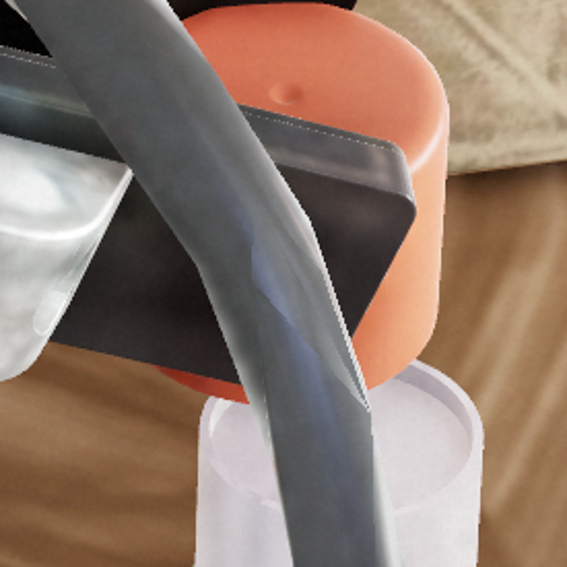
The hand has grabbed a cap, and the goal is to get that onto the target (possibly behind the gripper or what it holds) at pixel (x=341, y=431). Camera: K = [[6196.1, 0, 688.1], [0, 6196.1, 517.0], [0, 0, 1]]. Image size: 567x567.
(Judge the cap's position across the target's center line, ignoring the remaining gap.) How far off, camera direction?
1.3 mm too far from the camera.
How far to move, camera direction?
1.3 mm toward the camera.
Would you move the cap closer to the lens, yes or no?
Yes
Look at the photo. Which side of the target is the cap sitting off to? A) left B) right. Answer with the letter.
A
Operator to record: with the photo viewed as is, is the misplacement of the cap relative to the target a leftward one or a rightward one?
Leftward
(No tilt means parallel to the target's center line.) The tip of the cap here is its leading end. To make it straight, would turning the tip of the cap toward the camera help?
Yes
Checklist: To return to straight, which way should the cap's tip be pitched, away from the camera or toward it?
The tip should be pitched 3.4° toward the camera.
